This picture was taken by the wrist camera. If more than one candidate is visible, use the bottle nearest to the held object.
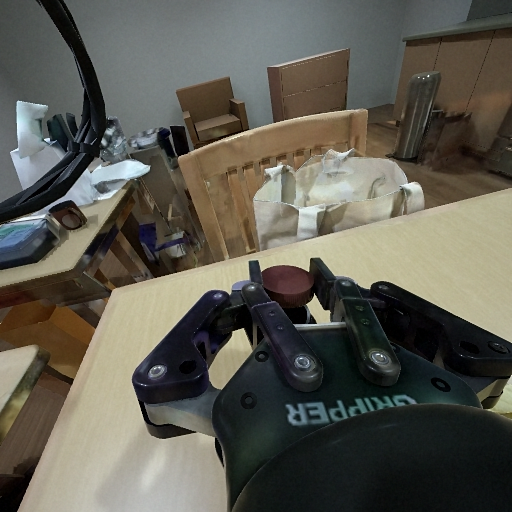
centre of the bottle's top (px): (287,314)
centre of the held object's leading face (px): (285,290)
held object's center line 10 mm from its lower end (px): (285,278)
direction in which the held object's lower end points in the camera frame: [0.01, 0.90, 0.43]
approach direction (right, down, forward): [0.19, 0.73, 0.66]
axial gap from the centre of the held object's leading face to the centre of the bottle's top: 21.5 mm
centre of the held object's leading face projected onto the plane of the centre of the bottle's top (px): (288,307)
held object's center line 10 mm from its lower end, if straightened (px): (283,281)
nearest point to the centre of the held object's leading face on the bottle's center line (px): (284,297)
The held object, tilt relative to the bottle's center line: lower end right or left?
left
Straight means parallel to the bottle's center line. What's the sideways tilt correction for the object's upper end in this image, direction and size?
Left, 10°
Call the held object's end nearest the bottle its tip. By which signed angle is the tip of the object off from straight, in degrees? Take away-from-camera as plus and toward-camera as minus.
-16°
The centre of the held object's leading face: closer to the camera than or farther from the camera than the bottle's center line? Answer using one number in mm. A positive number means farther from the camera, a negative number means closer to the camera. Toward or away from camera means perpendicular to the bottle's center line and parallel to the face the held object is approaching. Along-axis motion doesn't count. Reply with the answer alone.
6.3
